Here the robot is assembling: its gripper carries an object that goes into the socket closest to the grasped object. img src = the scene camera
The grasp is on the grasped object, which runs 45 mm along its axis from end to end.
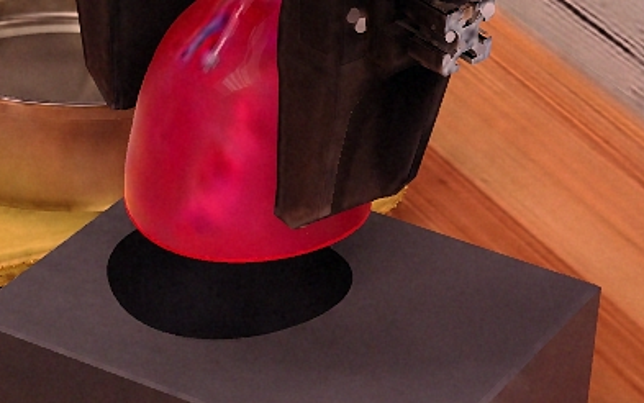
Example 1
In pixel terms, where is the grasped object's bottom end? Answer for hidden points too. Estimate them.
(246, 200)
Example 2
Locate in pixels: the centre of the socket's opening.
(227, 274)
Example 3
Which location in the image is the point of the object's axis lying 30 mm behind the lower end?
(253, 46)
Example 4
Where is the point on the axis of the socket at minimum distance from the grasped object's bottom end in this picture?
(231, 188)
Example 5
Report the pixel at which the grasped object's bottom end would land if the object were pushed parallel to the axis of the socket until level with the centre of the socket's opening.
(242, 287)
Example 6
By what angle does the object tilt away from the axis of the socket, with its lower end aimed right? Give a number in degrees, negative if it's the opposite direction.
-0.2
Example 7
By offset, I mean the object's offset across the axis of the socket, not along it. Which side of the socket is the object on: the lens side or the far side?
the lens side
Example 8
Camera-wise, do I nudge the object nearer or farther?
farther
